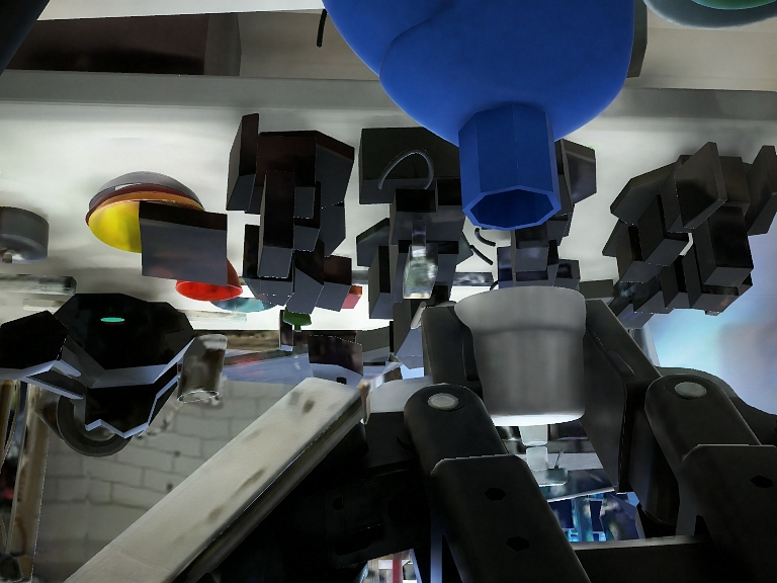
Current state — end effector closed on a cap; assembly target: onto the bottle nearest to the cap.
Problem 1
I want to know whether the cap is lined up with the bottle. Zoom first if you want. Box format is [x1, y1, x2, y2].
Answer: [270, 130, 690, 550]
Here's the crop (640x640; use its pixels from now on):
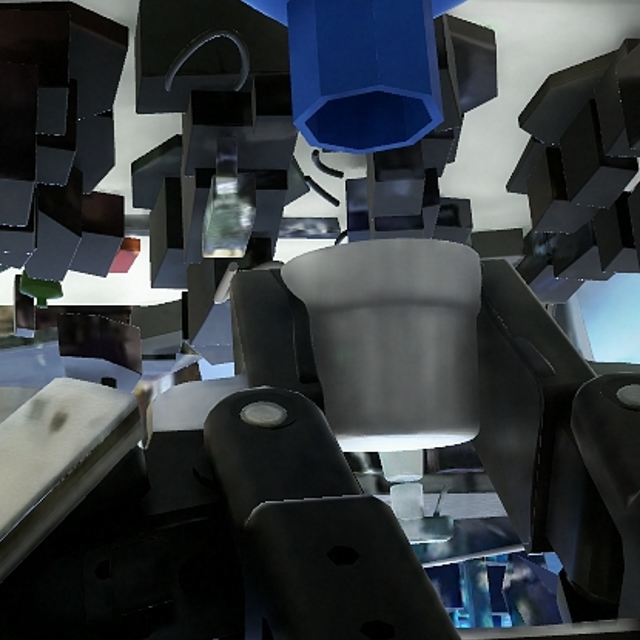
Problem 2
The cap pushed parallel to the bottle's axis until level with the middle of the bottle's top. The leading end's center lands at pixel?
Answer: x=367, y=121
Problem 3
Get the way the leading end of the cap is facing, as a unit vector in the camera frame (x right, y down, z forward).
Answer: [-0.04, -0.96, 0.26]
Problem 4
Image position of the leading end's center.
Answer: x=378, y=264
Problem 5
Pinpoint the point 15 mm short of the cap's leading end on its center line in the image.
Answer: x=387, y=379
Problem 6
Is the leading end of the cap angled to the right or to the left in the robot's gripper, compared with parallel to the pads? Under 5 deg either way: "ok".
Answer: ok
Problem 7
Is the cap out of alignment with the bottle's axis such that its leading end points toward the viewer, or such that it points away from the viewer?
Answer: Toward
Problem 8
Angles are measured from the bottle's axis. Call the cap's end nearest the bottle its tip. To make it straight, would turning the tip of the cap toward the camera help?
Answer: No
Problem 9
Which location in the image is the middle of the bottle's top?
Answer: x=368, y=121
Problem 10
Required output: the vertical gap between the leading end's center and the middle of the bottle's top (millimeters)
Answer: 21
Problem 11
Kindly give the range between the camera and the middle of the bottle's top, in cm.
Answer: 17.6 cm
